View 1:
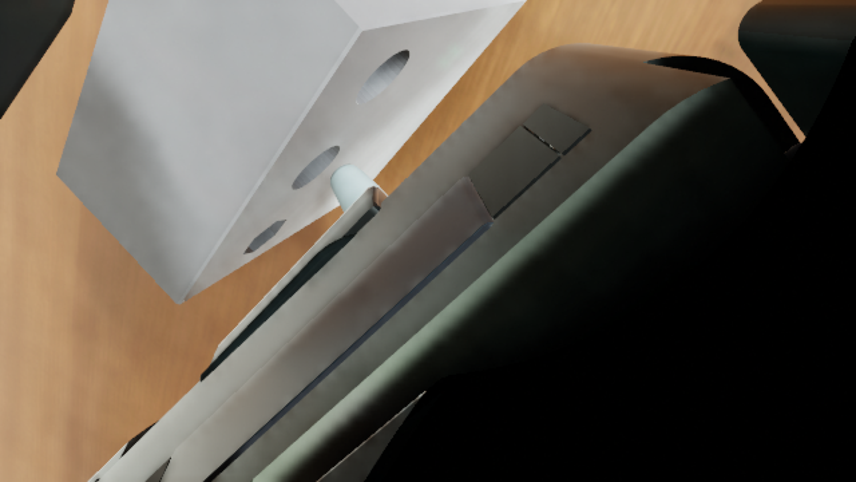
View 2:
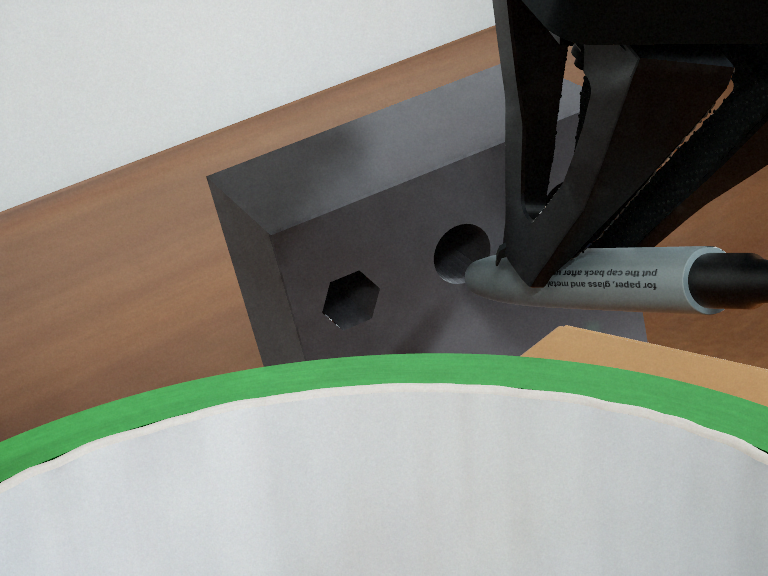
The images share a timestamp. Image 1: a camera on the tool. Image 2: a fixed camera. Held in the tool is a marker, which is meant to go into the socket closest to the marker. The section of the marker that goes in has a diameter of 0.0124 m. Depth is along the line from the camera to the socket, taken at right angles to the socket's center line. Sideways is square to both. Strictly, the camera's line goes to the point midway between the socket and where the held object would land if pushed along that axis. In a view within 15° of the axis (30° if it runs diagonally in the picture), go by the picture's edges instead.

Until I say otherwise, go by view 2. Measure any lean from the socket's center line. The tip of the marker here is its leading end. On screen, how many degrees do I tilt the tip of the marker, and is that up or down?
17°, up
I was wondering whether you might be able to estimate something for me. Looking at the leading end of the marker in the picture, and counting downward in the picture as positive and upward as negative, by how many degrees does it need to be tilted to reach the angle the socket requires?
-17°
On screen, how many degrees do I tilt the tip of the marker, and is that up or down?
17°, up
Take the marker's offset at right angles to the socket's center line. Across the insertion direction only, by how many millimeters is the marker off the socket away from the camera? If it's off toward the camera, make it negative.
+4.4 mm
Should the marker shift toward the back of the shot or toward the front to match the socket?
Toward the front
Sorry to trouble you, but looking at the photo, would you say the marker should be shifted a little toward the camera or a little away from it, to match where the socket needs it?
toward
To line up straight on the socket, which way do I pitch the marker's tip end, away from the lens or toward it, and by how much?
Toward the lens, 10°
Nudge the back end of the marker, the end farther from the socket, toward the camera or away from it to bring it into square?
Away from it
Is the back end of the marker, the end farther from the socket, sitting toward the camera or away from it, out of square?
Toward the camera
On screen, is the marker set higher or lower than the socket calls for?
lower
